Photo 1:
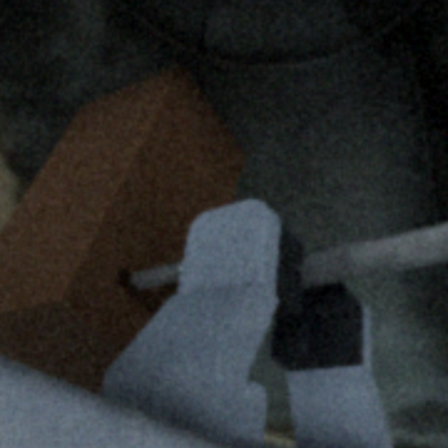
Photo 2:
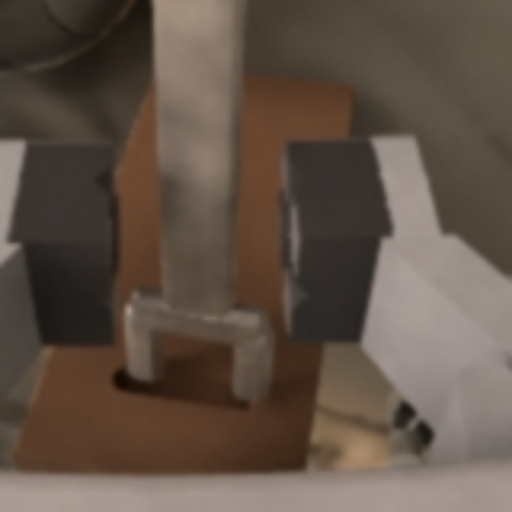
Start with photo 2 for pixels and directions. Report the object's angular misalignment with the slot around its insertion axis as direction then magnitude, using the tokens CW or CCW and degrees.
CW 2

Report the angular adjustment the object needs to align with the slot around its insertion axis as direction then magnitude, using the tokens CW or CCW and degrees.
CCW 2

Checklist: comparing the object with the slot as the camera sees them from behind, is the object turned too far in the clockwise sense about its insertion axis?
Yes

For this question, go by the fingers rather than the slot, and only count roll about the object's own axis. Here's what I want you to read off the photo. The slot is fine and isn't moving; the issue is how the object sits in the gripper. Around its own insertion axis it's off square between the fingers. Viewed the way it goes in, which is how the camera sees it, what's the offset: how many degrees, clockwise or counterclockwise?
14 degrees clockwise

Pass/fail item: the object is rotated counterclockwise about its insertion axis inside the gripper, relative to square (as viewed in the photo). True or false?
False

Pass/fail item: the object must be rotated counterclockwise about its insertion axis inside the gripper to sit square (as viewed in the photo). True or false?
True

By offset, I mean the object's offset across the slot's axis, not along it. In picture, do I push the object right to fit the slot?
No

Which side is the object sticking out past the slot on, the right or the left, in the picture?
right

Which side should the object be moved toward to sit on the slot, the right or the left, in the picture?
left
